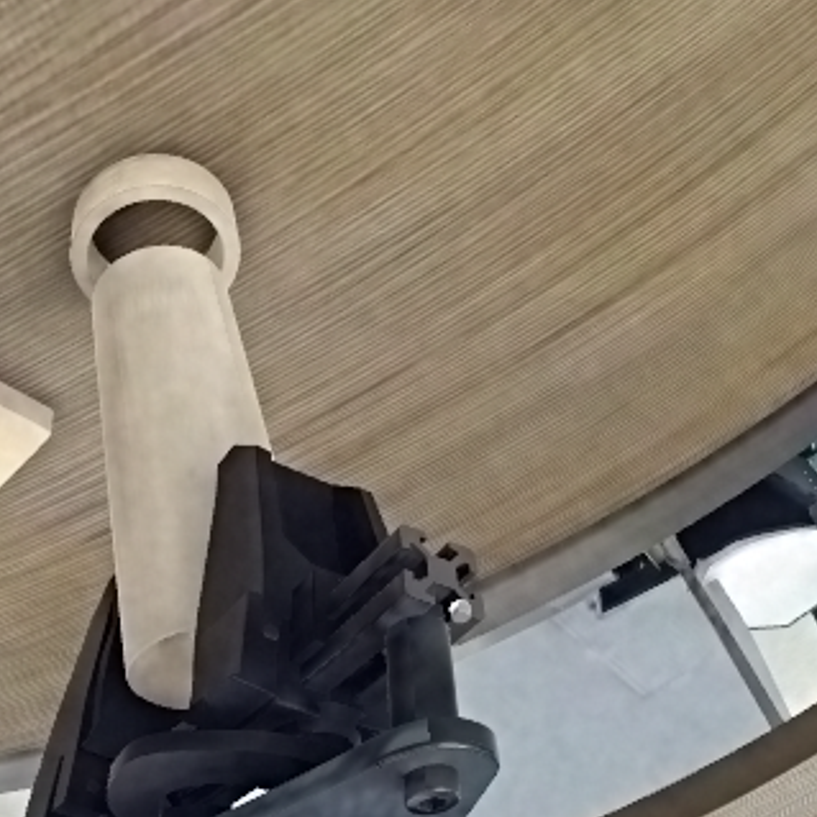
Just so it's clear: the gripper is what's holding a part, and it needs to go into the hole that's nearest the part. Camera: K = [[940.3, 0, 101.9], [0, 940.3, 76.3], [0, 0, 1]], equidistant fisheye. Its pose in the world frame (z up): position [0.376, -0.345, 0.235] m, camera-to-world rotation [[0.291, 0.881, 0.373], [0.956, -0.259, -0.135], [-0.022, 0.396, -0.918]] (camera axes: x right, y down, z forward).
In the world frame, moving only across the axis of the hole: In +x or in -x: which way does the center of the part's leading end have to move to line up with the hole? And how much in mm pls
+x, 5.4 mm
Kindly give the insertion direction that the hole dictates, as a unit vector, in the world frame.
[0.00, 0.00, -1.00]
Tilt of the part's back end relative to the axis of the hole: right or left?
Right
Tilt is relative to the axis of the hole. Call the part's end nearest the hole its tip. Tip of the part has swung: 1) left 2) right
1
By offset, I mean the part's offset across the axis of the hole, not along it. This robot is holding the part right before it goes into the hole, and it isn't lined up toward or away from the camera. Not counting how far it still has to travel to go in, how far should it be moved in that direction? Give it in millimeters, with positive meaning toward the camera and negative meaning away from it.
-5.7 mm
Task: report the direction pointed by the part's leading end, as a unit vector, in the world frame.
[-0.07, -0.07, -0.99]
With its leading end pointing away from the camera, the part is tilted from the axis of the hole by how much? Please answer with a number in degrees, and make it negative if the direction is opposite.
-3
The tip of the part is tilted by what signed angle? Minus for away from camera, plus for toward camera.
+3°
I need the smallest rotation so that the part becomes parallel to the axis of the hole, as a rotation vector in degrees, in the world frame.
[4, -4, 0]
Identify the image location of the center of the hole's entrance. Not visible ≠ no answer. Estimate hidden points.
[155, 258]
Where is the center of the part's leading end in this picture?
[158, 297]
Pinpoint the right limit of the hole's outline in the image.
[223, 255]
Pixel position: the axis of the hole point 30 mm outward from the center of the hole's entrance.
[158, 337]
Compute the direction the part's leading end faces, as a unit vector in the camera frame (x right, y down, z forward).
[-0.07, -0.44, 0.90]
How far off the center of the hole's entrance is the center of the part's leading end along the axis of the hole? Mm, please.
23.2 mm
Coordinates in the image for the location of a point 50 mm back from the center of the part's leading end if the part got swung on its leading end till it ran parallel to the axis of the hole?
[166, 466]
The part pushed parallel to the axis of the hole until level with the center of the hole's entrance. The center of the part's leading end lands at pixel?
[155, 239]
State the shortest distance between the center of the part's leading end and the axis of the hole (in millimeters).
5.7 mm
